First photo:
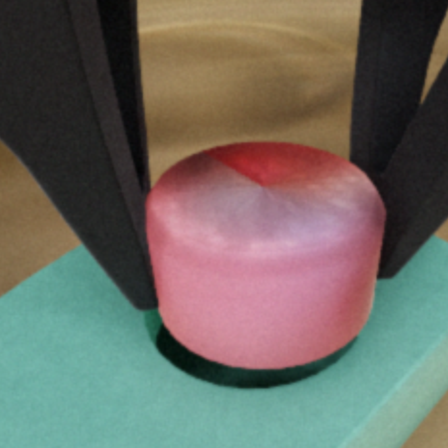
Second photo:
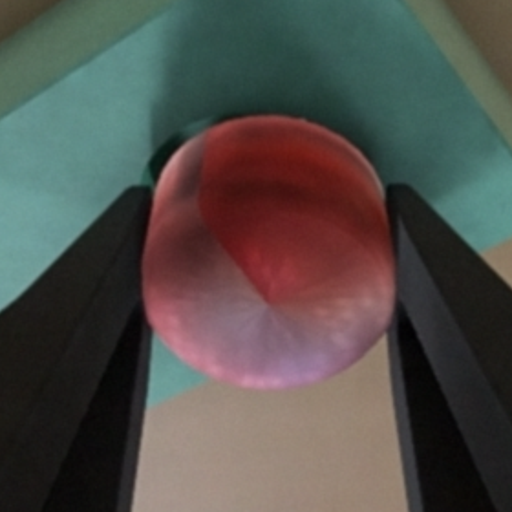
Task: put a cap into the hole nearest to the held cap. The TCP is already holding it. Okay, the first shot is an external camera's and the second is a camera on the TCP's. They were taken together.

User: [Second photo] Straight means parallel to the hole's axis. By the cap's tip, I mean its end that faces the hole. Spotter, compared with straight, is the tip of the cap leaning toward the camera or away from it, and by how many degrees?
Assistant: Away from the camera, 4°
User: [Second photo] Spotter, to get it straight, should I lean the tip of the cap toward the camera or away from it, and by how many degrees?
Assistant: Toward the camera, 4°
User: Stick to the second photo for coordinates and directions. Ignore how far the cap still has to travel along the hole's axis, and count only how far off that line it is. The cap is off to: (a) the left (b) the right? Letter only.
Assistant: b
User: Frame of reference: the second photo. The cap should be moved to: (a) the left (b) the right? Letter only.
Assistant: a
